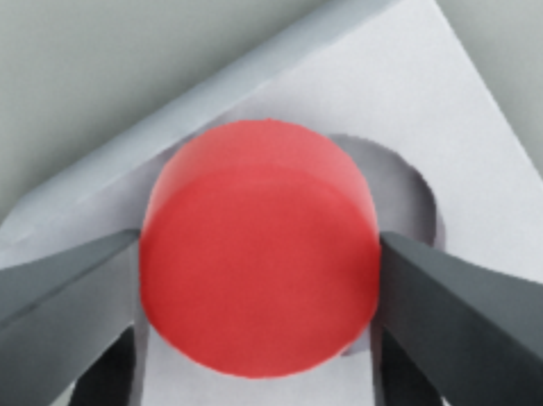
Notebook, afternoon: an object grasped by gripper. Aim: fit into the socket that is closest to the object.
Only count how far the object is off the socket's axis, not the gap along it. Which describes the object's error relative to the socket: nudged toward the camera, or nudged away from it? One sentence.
It's nudged toward the camera.
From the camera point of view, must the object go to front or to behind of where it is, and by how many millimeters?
To behind, 5.8 mm
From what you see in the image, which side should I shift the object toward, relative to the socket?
The right
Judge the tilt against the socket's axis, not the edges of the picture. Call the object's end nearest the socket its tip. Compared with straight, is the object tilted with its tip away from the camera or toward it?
It's tilted with its tip toward the camera.
